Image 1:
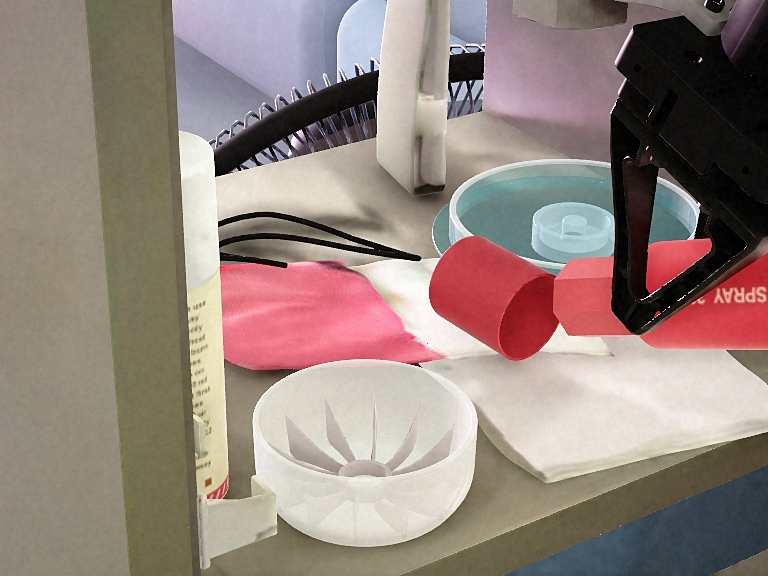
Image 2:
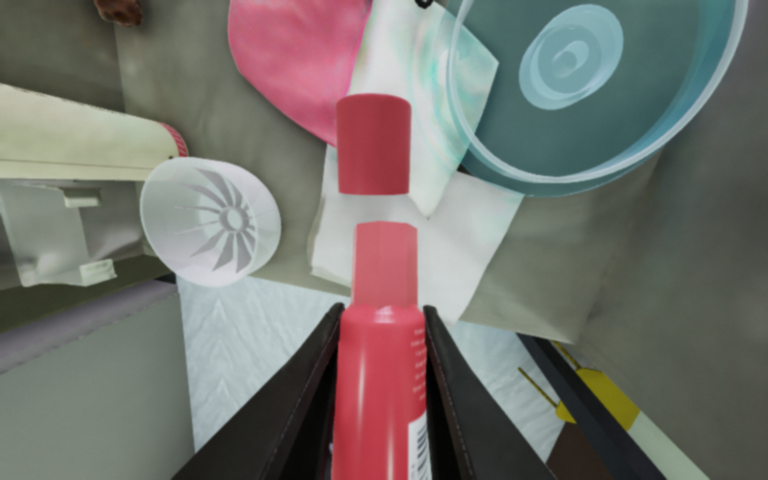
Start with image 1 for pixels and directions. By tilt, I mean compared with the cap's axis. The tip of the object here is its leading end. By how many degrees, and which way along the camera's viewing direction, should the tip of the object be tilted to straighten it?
14.4° toward the camera
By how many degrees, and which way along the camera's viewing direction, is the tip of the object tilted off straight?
14.4° away from the camera
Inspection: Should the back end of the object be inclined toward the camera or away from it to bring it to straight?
The back end should be inclined 14.4° away from the camera.
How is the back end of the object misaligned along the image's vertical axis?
Tilted up
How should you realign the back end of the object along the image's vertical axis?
Tilt it down
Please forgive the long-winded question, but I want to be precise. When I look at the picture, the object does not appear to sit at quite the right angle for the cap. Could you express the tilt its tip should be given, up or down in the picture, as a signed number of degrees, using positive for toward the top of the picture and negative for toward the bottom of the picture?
+21.8°
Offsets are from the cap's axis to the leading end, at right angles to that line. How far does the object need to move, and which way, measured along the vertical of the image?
14.2 mm toward the bottom
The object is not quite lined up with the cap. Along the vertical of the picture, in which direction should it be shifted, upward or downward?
Downward
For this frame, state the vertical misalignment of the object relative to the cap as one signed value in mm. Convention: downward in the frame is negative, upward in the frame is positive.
+14.2 mm
